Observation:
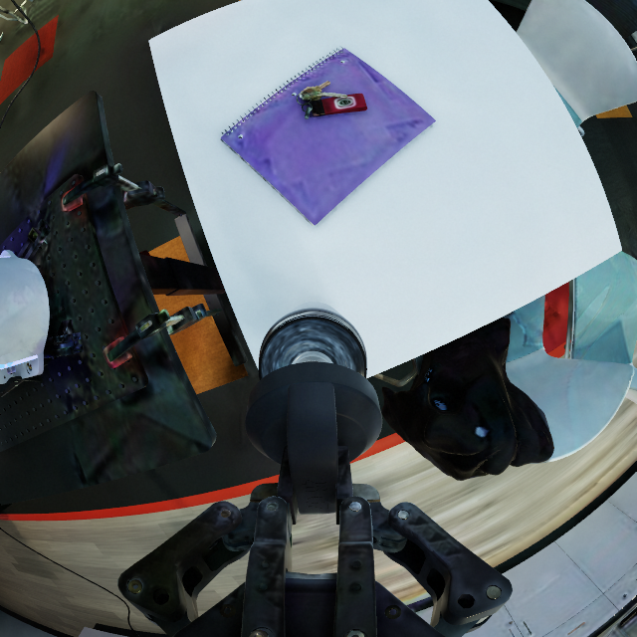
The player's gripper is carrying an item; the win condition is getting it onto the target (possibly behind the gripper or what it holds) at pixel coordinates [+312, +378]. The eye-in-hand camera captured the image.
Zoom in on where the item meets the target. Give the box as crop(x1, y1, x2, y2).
crop(240, 270, 470, 500)
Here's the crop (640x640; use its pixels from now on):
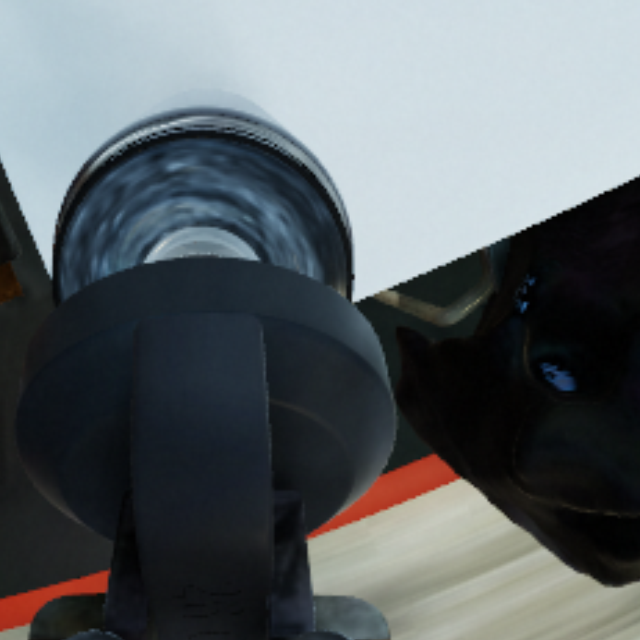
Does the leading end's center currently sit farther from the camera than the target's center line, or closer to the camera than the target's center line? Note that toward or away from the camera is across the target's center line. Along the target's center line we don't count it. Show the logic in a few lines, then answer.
Leading end at [204, 393], target at [201, 302]
Gap along the axis ≈ 24.0 mm
Pushed straight on, it lands at [205, 356]
Its miss has a component of 54.2 px farther from the camera
Scale that way ≈ 4.09 px/mm
Offset = 54.2 / 4.09 = 13.3 mm
So: farther
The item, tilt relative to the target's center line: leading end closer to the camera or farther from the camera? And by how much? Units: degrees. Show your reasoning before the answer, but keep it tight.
If it were straight, the item would be seen about 21° from end-on
It's seen about 49° from end-on
Its rear end leans 49 - 21 = 28° farther from the camera, so its leading end points closer to the camera
So: closer, 28 deg
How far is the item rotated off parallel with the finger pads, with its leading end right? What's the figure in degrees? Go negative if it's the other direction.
-2
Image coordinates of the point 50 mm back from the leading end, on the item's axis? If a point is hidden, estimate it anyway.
[211, 607]
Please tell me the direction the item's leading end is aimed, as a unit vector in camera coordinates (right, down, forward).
[-0.03, -0.53, 0.85]
